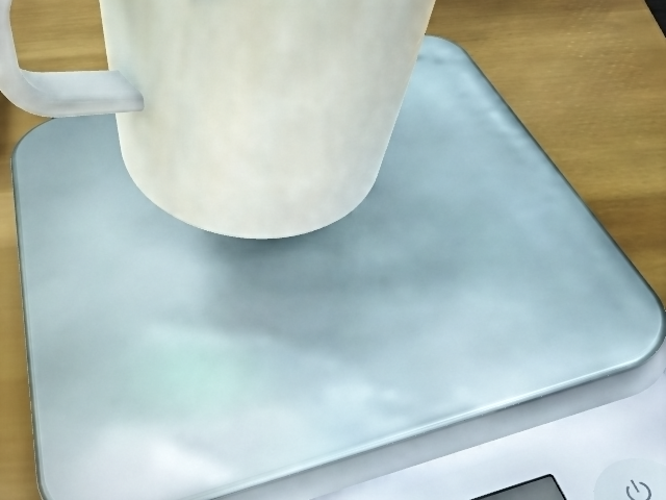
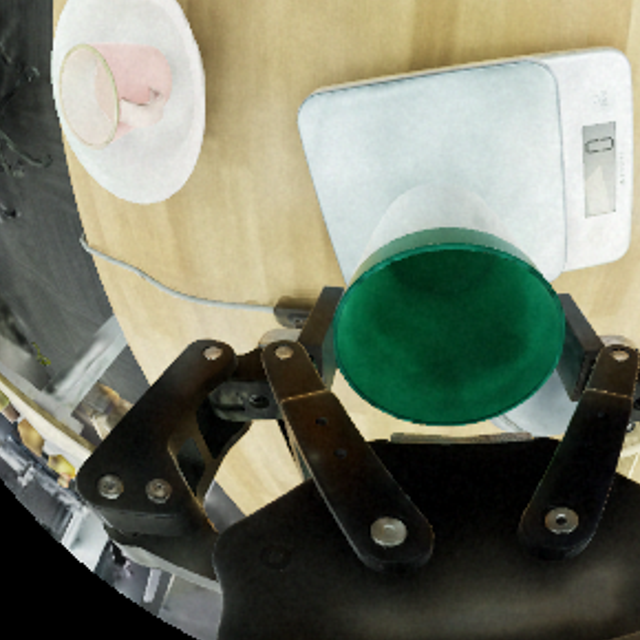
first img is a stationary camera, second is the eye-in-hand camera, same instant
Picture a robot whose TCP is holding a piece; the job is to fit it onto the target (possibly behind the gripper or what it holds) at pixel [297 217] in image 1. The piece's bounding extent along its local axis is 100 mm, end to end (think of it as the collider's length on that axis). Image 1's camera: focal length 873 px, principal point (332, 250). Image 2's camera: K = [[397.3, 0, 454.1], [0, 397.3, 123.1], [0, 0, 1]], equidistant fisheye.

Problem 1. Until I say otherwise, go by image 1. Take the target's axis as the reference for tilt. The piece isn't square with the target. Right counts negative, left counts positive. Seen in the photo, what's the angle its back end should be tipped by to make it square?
11°
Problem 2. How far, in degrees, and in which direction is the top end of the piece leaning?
11° to the right
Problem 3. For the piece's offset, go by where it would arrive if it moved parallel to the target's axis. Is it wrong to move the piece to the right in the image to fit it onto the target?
No
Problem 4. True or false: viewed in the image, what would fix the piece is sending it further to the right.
True
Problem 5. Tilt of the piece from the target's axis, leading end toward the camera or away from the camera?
Away
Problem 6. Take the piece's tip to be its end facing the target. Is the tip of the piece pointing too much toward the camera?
No
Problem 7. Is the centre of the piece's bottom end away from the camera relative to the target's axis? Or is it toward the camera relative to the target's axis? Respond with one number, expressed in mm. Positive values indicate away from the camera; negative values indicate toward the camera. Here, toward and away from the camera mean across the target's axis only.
0
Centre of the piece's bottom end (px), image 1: (252, 148)
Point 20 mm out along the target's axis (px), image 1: (290, 161)
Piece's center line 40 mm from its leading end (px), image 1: (265, 10)
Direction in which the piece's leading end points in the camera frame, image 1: [-0.14, 0.66, 0.74]
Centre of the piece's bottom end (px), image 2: (438, 239)
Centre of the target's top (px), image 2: (439, 202)
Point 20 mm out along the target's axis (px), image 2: (438, 219)
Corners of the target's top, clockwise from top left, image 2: (289, 98), (554, 56), (567, 281), (352, 306)
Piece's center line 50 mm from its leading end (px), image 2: (443, 281)
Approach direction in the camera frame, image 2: [0.00, -0.27, 0.96]
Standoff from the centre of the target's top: 26 mm
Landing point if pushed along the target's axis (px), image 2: (440, 215)
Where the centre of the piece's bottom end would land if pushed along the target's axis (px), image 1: (264, 223)
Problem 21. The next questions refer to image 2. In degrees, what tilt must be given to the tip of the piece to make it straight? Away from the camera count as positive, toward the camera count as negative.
-11°
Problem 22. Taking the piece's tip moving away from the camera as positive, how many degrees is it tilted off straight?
11°
